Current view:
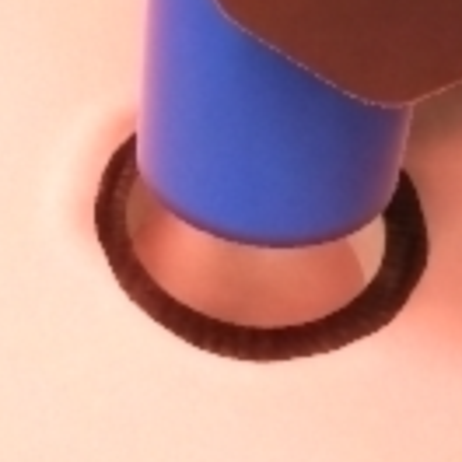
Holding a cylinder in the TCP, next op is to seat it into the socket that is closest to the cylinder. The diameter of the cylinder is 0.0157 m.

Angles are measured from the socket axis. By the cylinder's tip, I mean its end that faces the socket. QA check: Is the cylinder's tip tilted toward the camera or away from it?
The tip is tilted 10° toward the camera.
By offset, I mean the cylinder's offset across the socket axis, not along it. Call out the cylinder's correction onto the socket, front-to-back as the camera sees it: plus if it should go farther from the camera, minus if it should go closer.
+2.0 mm
